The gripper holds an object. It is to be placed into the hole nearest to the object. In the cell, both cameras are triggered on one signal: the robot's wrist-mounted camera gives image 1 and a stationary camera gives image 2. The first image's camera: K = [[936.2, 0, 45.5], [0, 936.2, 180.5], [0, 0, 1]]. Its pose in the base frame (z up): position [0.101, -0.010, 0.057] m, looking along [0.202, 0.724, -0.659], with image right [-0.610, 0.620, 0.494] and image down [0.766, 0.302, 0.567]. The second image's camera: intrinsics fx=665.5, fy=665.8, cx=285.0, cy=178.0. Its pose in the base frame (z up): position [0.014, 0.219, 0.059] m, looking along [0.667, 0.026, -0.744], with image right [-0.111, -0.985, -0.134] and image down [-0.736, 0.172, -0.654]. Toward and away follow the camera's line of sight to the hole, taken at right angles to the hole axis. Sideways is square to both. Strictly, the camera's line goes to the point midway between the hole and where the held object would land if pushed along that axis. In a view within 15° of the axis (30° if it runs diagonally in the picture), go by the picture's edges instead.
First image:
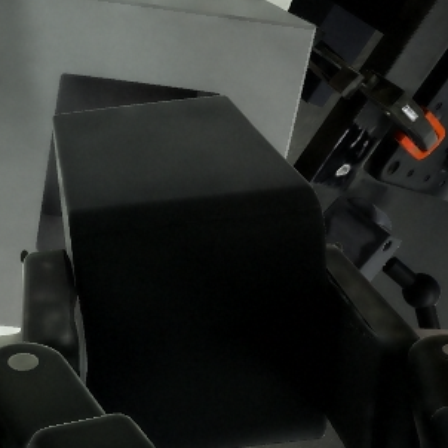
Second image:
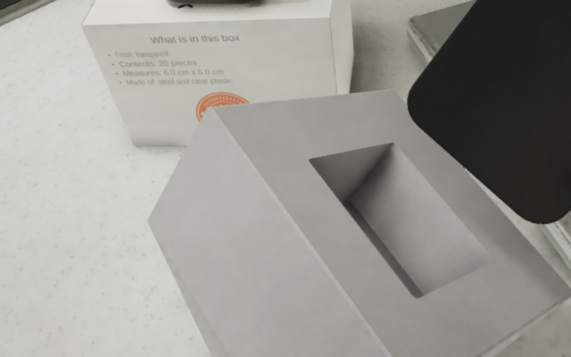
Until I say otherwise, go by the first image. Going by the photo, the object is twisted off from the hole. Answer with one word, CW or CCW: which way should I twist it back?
CW
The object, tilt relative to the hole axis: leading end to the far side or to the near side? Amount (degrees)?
0 degrees
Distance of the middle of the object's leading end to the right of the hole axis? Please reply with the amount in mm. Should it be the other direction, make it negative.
2.4
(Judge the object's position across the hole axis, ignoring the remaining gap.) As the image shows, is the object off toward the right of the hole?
Yes
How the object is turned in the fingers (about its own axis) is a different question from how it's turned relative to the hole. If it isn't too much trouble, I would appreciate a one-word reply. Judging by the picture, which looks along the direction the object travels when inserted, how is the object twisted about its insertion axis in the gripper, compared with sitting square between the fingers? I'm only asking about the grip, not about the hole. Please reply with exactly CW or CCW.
CCW
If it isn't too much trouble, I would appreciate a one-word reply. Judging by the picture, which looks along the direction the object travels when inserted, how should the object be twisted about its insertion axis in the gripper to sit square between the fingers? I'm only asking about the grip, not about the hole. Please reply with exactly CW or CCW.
CW
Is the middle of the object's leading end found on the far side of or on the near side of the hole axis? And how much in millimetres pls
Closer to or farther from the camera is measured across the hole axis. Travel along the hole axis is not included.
near side, 5.7 mm
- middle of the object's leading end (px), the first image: (144, 194)
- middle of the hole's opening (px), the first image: (126, 173)
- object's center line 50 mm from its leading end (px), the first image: (178, 281)
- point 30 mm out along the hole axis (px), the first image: (139, 211)
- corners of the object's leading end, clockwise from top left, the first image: (51, 119), (223, 100), (231, 264), (69, 282)
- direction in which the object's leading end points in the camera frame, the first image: [-0.03, -0.32, 0.95]
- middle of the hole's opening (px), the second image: (403, 211)
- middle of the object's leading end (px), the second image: (491, 147)
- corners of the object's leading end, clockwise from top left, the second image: (403, 115), (458, 81), (568, 175), (531, 229)
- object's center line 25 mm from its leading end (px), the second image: (555, 77)
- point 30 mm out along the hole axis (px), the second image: (464, 143)
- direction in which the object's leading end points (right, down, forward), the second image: [-0.45, 0.66, 0.60]
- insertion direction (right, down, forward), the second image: [-0.45, 0.66, 0.60]
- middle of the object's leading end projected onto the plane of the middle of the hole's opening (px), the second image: (417, 226)
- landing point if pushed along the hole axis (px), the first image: (128, 152)
